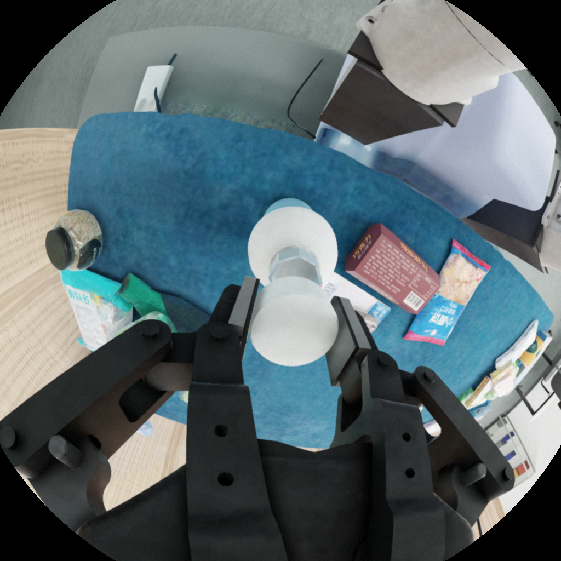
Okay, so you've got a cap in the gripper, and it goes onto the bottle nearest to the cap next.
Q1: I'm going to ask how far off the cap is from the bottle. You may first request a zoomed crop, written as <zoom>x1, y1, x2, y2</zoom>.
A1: <zoom>210, 230, 350, 370</zoom>
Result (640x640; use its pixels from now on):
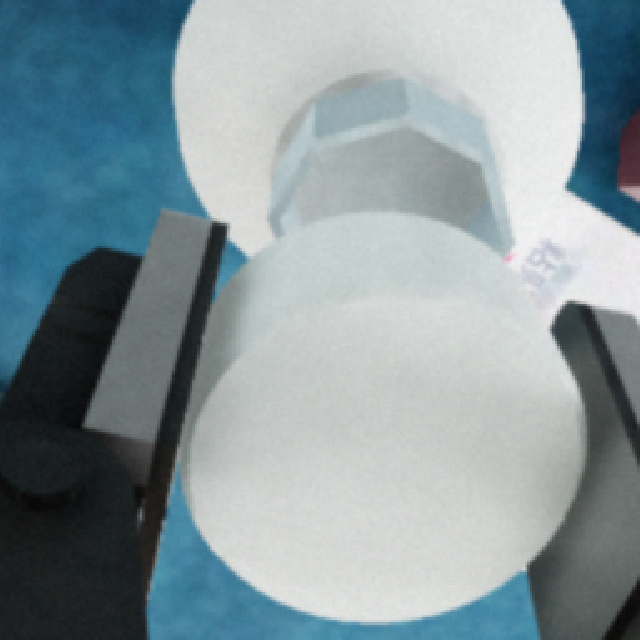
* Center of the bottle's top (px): (392, 232)
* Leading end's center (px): (373, 380)
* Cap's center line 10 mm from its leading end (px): (380, 433)
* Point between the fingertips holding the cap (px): (380, 372)
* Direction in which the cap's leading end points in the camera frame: [-0.03, -0.35, 0.93]
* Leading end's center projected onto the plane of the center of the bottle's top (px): (367, 256)
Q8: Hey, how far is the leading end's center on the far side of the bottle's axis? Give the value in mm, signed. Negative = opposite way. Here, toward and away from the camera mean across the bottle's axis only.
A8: +3.1
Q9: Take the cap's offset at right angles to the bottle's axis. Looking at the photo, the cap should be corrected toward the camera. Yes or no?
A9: Yes
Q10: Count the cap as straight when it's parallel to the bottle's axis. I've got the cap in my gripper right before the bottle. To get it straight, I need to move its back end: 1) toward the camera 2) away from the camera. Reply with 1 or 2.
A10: 2
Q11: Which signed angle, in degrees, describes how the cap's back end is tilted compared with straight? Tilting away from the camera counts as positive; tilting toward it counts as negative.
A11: -5.7°
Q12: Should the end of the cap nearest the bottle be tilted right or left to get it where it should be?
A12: right
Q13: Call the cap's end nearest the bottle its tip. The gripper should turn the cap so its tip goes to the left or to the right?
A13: So the tip goes to the right.
